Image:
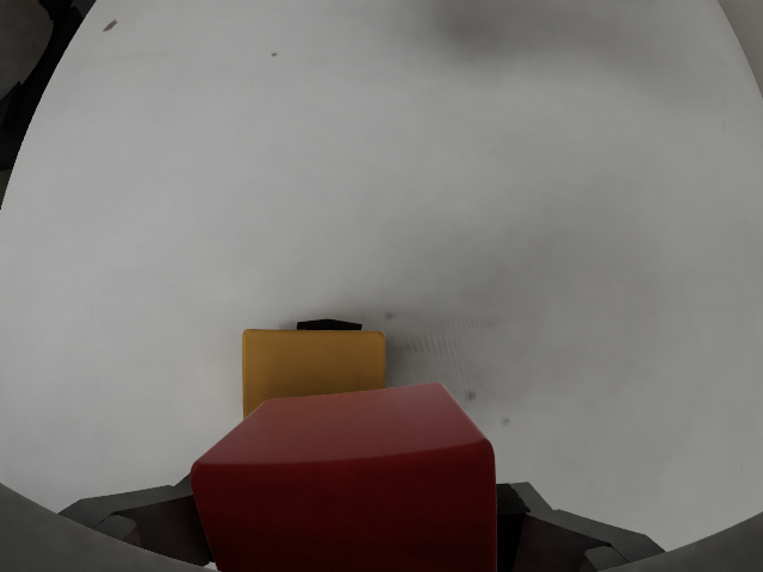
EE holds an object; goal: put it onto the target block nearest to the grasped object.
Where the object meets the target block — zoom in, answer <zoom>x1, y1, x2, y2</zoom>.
<zoom>170, 220, 510, 560</zoom>
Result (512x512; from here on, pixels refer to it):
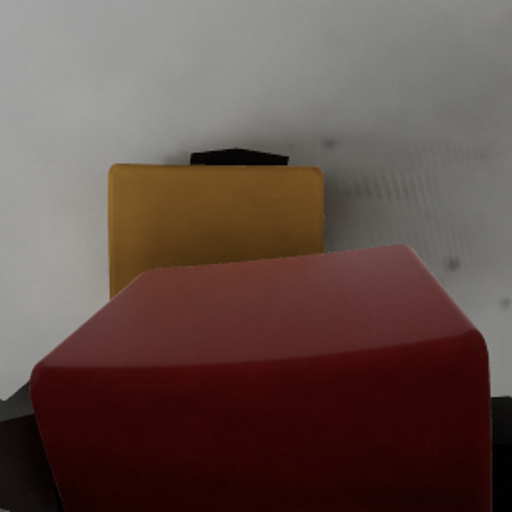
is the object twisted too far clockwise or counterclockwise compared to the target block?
counterclockwise
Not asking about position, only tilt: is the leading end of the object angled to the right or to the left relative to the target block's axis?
Right
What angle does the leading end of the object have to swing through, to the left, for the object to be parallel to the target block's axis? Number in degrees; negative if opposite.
10
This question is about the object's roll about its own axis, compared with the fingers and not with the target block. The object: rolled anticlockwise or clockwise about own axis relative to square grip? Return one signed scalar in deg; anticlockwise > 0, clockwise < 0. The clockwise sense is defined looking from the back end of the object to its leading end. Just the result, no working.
10
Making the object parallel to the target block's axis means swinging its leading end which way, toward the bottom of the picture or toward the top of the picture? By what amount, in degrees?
Down, 5°
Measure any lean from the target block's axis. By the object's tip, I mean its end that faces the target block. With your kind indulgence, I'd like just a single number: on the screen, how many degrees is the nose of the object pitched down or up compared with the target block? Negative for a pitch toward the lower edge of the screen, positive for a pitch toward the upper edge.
+5°
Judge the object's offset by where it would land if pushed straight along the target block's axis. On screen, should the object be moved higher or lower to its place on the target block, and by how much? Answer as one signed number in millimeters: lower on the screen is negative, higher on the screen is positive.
+15.7 mm
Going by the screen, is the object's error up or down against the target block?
The error is down on the screen.
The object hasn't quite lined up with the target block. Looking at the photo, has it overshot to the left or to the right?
It has overshot to the right.
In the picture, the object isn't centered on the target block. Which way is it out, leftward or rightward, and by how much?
Rightward, 12.5 mm
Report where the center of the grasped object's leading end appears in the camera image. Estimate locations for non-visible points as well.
[291, 382]
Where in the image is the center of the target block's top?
[216, 274]
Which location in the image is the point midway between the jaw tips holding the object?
[290, 431]
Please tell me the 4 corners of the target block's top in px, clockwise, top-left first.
[106, 162], [325, 165], [325, 374], [112, 376]
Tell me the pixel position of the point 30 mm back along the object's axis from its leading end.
[283, 474]
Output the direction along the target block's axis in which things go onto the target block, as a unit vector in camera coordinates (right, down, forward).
[-0.18, 0.13, 0.98]
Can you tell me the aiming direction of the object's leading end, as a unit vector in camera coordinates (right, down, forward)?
[-0.01, 0.04, 1.00]
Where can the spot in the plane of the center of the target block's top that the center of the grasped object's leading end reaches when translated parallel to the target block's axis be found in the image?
[275, 343]
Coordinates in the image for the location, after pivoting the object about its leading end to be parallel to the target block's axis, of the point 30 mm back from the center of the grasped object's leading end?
[323, 457]
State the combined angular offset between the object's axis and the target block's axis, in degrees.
11°
